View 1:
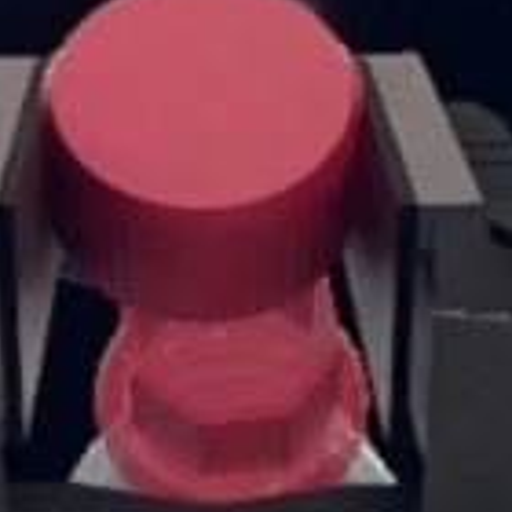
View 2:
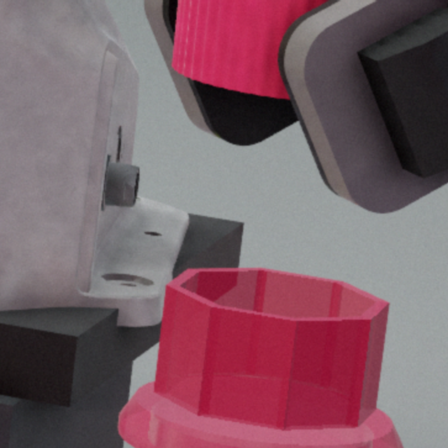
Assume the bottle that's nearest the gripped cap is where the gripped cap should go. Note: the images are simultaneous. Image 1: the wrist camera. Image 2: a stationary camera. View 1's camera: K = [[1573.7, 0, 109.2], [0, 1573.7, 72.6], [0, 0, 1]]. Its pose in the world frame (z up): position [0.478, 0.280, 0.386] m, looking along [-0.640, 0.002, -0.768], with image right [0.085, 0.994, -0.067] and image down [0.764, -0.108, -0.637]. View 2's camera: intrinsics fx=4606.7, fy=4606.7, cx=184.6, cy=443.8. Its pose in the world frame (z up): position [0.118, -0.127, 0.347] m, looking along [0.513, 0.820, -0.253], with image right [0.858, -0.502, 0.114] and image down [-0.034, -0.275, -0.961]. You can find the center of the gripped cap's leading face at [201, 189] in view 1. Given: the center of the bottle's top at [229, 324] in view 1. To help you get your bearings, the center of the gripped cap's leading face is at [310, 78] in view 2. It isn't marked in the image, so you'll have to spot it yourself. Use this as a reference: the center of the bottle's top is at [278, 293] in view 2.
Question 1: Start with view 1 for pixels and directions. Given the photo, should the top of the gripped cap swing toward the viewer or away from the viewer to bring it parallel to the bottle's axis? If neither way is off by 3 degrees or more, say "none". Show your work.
If it were straight, the gripped cap would be seen about 35° from end-on
It's seen about 36° from end-on
Its top leans 36 - 35 = 1° away from the viewer, so its bottom points toward the viewer
Final answer: none
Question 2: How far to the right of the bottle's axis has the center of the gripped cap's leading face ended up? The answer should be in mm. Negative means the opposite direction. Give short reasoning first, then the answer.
Bottom at [201, 189], bottle at [229, 324]
Gap along the axis ≈ 24.8 mm
Pushed straight on, it lands at [206, 320]
Its miss has a component of 22.5 px to the left
Scale that way ≈ 9.13 px/mm
Offset = 22.5 / 9.13 = 2.5 mm
Final answer: -2.5
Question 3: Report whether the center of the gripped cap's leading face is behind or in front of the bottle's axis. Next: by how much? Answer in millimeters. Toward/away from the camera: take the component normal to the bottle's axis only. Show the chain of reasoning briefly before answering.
View 1: bottom at [201, 189], bottle at [229, 324]
View 2: bottom at [310, 78], bottle at [278, 293]
Let g be the gap along the axis, d the offset away from view 1's camera, and s the offset to the right in view 1
s ≈ -2.5 mm
In view 1 it looks 13.0 mm out along the axis: 0.51 g + 0.86 d + 0.01 s = 13.0
In view 2 it looks 23.6 mm out along the axis: 0.98 g - 0.1 d + 0.2 s = 23.6
Solving: g = 24.6 mm, d = 0.5 mm
Final answer: 0.5 mm behind
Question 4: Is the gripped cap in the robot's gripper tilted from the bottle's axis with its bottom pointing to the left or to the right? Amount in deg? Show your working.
Bottom at [201, 189]
10 mm back along its center line: [201, 126]
If it were straight, that would be at [199, 127]
The difference has a component of 2.0 px to the right
At about 10.77 px/mm, that's 2.0 / 10.77 = 0.2 mm
Its top leans asin(0.2 / 10) = 1° that way, so its bottom points to the left
Final answer: 1 degree left
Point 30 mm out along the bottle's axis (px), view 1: [226, 161]
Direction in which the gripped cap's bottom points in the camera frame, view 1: [0.05, 0.64, 0.76]
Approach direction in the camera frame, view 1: [0.07, 0.64, 0.77]
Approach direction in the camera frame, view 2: [-0.11, 0.96, 0.25]
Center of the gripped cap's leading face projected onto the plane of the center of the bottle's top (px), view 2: [283, 299]
